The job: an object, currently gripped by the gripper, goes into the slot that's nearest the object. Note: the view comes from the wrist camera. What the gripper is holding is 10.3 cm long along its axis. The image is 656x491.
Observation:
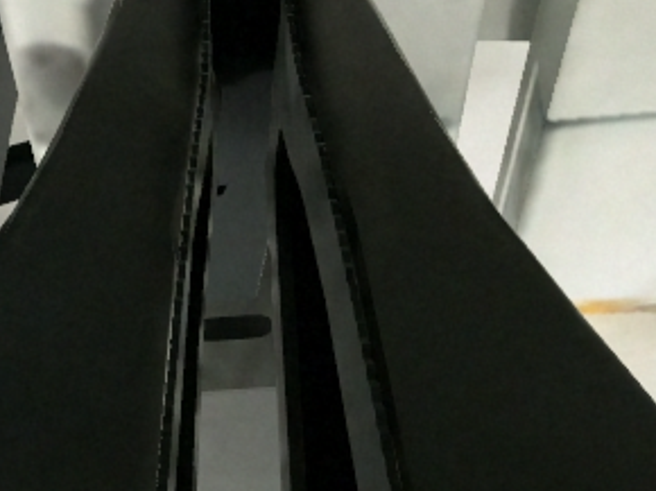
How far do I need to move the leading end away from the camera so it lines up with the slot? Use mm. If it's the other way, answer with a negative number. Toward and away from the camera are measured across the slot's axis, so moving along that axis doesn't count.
0.2
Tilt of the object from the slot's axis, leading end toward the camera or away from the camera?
away
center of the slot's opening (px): (232, 327)
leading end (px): (226, 293)
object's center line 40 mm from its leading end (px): (235, 82)
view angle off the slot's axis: 35 degrees
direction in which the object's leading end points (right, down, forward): [-0.06, 0.51, 0.86]
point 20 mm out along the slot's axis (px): (211, 224)
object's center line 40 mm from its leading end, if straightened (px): (175, 29)
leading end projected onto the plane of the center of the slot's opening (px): (233, 328)
